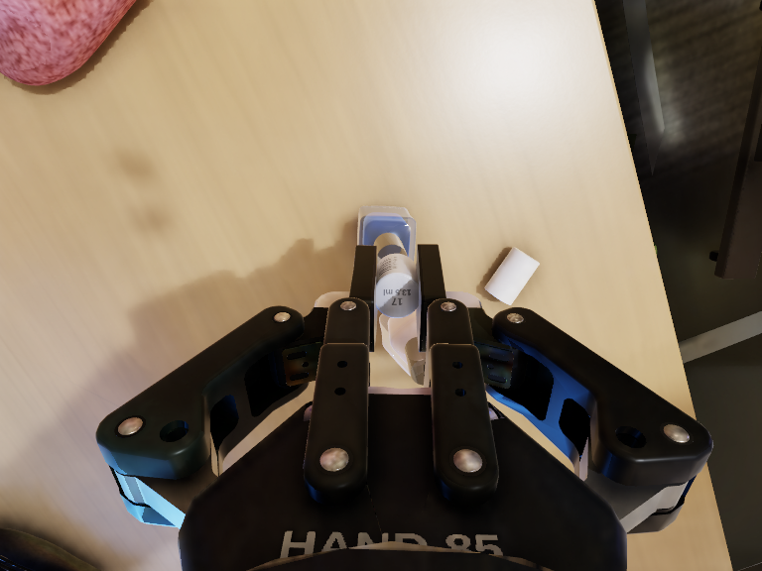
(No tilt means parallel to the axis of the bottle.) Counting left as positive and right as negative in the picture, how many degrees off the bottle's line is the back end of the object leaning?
4.1°
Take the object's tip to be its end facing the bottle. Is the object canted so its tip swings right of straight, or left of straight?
Right
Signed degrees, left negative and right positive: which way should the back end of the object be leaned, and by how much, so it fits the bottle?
+4.1°
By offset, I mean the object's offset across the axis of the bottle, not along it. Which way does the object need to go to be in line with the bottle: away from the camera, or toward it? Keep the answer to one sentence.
It needs to go toward the camera.
